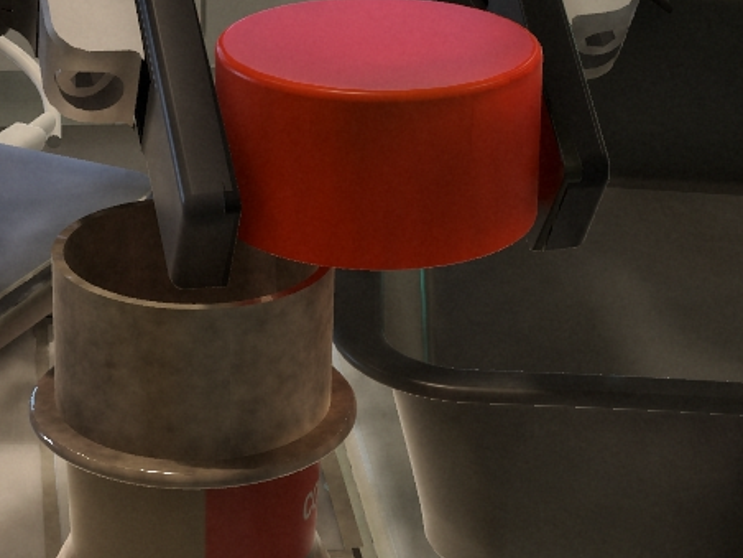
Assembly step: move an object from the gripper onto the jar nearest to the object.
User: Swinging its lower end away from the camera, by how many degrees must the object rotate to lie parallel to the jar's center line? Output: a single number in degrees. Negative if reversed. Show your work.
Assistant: If it were straight, the object would be seen about 68° from end-on
It's seen about 69° from end-on
Its tail end leans 69 - 68 = 1° farther from the camera, so its lower end points closer to the camera
So: 1
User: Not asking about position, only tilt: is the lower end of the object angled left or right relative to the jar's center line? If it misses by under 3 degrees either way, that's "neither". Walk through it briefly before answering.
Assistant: Lower end at x=378, y=210
20 mm back along its center line: x=379, y=67
If it were straight, that would be at x=383, y=68
The difference has a component of 3.9 px left
At about 7.68 px/mm, that's 3.9 / 7.68 = 0.5 mm
Its tail end leans asin(0.5 / 20) = 1° that way, so its lower end points right
So: neither
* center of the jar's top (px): x=194, y=250
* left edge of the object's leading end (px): x=218, y=210
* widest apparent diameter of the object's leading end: 318 px
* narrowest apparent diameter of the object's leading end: 116 px
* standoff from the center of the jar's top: 6.1 mm
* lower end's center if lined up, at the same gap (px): x=194, y=207
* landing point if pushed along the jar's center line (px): x=376, y=252
